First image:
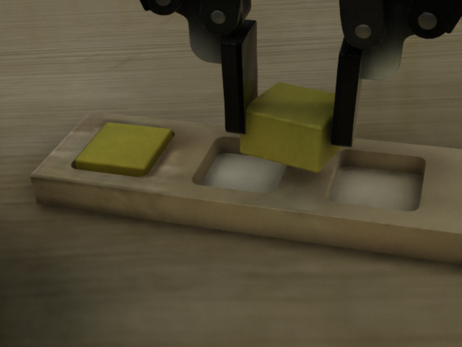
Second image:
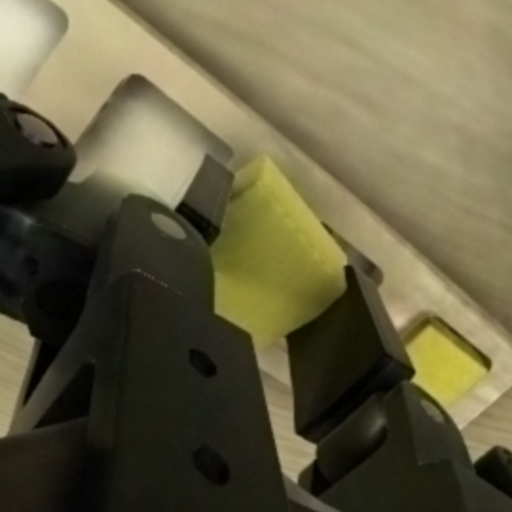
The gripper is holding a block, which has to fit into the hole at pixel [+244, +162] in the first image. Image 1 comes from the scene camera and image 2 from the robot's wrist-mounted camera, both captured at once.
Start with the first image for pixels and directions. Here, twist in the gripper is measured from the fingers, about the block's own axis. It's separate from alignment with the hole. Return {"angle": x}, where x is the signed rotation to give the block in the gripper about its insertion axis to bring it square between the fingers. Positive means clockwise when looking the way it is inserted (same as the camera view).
{"angle": -13.8}
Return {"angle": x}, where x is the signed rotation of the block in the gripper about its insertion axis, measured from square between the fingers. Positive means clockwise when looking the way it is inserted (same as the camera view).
{"angle": 13.8}
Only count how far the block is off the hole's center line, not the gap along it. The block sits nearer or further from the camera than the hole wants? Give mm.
Nearer, 13.2 mm.
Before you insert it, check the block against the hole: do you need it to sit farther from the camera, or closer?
Farther
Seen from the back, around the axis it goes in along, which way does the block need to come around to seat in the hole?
Counterclockwise
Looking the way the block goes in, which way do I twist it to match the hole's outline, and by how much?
Counterclockwise, 12.0°
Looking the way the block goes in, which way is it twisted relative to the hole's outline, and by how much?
Clockwise, 12.0°
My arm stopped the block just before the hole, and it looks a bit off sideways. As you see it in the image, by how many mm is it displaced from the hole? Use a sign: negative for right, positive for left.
-19.5 mm
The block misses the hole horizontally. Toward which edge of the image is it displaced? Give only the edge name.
right
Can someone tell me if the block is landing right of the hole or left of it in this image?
It's landing right of it.
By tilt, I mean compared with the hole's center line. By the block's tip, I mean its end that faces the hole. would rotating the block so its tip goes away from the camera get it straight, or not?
yes
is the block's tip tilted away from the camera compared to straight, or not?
no
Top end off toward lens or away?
away
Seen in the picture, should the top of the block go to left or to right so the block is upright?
left
